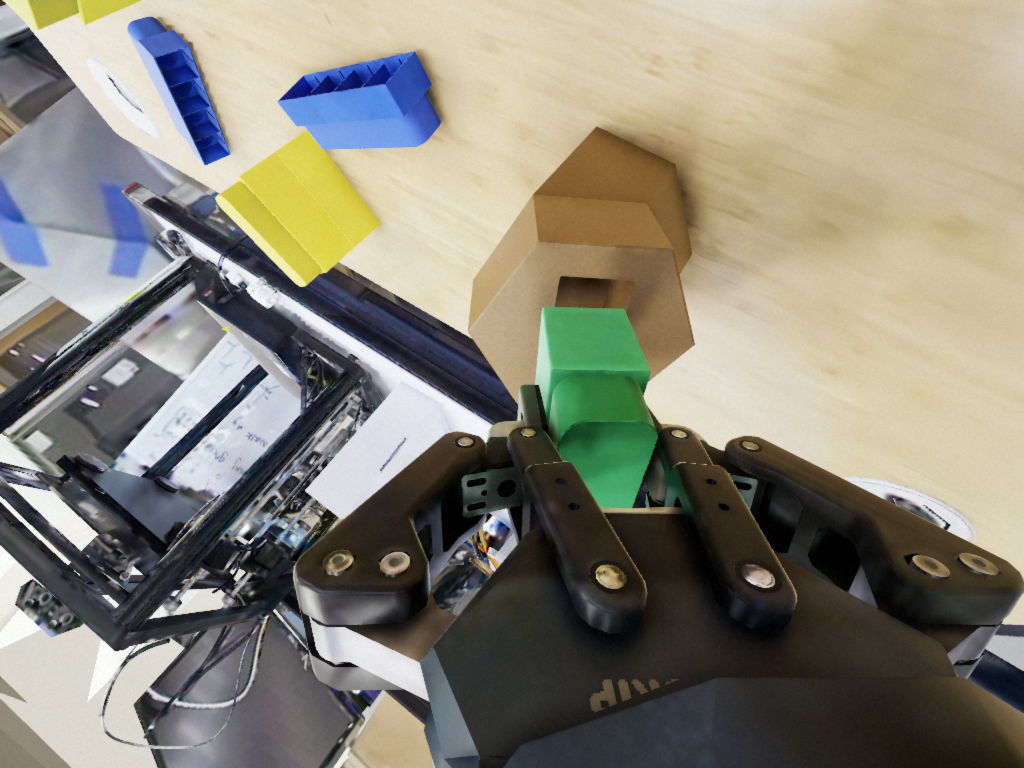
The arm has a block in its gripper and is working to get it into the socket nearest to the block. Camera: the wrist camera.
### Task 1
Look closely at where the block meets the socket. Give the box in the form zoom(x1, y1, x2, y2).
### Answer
zoom(360, 210, 720, 570)
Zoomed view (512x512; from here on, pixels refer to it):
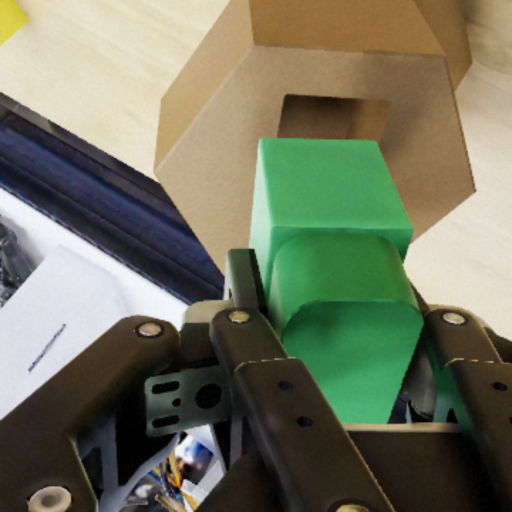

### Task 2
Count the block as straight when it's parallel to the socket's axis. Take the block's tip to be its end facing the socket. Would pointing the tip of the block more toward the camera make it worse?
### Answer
No

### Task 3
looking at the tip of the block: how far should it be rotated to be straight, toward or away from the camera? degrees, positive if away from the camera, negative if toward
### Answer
-4°
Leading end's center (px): (303, 232)
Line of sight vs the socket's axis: 39°
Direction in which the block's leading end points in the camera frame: [-0.01, -0.64, 0.77]
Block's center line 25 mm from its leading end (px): (314, 291)
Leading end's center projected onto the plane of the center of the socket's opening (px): (293, 176)
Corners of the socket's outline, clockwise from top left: (284, 93), (393, 100), (344, 254), (256, 250)
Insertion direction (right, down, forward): [-0.01, -0.70, 0.72]

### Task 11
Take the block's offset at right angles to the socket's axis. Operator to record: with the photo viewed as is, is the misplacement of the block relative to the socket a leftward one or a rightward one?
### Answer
Leftward

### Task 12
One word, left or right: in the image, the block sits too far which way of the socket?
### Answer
left
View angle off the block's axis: 39°

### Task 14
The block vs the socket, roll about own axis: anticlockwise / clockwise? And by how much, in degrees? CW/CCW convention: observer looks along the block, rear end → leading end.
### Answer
2° anticlockwise

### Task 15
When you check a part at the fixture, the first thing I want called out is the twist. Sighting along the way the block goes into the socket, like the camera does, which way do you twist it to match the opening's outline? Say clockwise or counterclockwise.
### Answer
clockwise

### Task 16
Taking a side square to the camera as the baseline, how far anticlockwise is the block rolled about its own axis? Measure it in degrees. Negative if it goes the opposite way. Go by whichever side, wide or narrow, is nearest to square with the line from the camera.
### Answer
-16
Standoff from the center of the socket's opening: 27.0 mm
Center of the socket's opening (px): (317, 183)

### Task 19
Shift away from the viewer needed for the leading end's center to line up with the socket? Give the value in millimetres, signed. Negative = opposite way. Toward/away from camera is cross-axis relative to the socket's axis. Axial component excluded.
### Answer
4.8

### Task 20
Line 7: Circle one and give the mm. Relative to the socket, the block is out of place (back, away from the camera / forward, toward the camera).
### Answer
Forward, toward the camera, 4.8 mm
